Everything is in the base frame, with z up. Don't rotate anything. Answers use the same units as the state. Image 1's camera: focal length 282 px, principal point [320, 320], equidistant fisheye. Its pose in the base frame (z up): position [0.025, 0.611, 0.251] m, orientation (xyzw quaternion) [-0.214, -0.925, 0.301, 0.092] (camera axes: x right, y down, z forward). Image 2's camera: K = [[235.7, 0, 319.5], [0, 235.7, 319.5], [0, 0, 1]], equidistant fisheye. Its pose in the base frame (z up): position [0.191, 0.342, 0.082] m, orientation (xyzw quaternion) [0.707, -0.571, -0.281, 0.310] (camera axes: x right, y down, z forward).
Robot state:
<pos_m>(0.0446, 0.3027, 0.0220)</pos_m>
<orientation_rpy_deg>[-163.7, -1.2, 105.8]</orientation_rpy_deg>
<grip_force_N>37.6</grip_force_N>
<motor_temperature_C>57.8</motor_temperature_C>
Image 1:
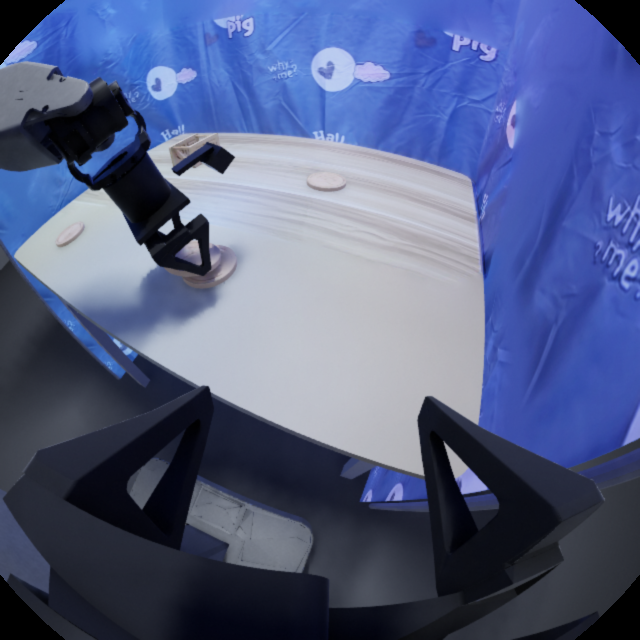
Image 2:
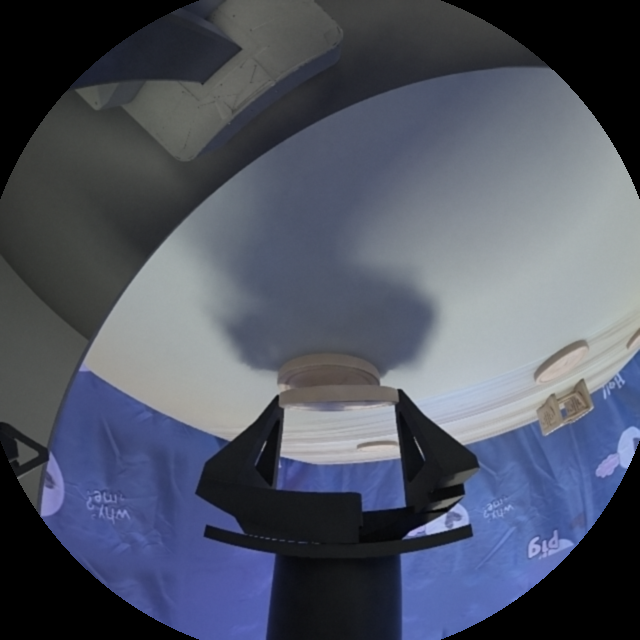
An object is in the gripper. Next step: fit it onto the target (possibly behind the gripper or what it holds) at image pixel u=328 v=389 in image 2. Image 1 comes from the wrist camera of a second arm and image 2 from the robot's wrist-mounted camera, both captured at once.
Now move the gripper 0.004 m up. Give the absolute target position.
(0.0446, 0.3027, 0.0260)
